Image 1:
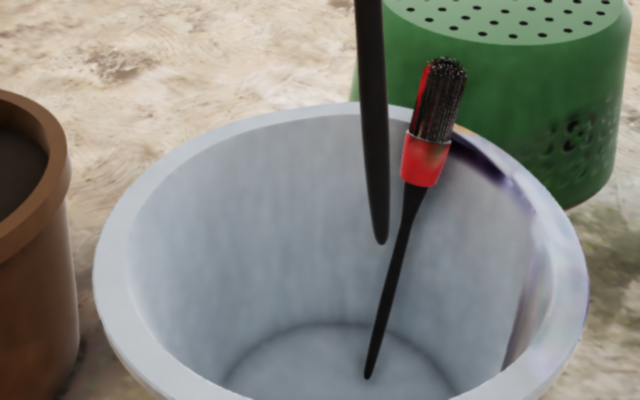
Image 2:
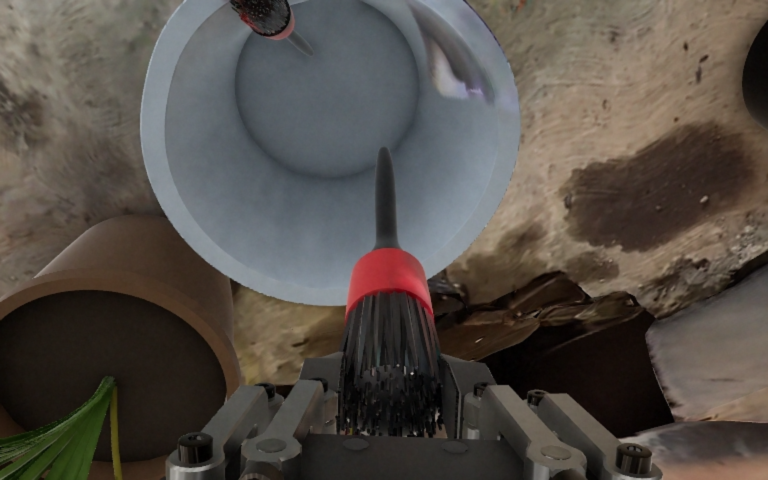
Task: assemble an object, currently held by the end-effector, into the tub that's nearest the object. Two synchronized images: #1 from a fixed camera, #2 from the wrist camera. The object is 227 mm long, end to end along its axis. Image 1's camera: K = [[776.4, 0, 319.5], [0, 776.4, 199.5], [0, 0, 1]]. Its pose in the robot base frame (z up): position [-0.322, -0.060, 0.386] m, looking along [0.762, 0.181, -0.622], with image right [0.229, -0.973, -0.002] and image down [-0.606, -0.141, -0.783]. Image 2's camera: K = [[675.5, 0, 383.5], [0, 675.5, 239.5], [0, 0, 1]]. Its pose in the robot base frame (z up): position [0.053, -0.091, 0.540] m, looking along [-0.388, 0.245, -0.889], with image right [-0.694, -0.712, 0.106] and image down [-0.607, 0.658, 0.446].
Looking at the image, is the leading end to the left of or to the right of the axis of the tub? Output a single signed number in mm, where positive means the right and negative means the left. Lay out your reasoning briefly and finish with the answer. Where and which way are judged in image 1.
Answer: Leading end at (381, 241), tub at (342, 238)
Gap along the axis ≈ 17.5 mm
Pushed straight in, it lands at (379, 271)
Its miss has a component of 38.5 px to the right
Scale that way ≈ 2.17 px/mm
Offset = 38.5 / 2.17 = 17.7 mm
So: 17.7

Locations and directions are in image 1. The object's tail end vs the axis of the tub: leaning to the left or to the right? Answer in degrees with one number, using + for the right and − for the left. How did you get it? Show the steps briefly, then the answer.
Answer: Leading end at (381, 241)
50 mm back along its center line: (376, 144)
If it were straight, that would be at (387, 147)
The difference has a component of 11.4 px to the left
At about 2.52 px/mm, that's 11.4 / 2.52 = 4.5 mm
Its tail end leans asin(4.5 / 50) = 5° that way, so its leading end points to the right
So: -5

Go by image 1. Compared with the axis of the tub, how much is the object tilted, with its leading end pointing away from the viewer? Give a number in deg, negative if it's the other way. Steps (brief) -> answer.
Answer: If it were straight, the object would be seen about 49° from end-on
It's seen about 51° from end-on
Its tail end leans 51 - 49 = 2° away from the viewer, so its leading end points toward the viewer
So: -2

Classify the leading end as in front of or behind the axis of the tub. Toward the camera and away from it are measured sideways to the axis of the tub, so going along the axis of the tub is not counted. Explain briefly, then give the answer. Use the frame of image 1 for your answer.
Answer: Image 1: leading end at (381, 241), tub at (342, 238)
Image 2: leading end at (383, 149), tub at (336, 144)
Let g be the gap along the axis, d the offset away from image 1's camera, and s the offset to the right in image 1
s ≈ 17.7 mm
In image 1 it looks -1.0 mm out along the axis: 0.75 g + 0.66 d - 0.02 s = -1.0
In image 2 it looks 6.4 mm out along the axis: 0.32 g - 0.63 d - 0.7 s = 6.4
Solving: g = 17.5 mm, d = -20.9 mm
So: in front
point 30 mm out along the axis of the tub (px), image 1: (343, 188)
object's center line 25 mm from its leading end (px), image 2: (384, 166)
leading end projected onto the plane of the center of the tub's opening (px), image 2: (380, 140)

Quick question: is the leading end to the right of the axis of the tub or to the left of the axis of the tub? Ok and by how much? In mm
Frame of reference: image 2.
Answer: 27.2 mm right

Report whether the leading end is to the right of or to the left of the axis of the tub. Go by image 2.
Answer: right

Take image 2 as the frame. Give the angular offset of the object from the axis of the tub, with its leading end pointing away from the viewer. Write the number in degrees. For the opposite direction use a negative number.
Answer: -1
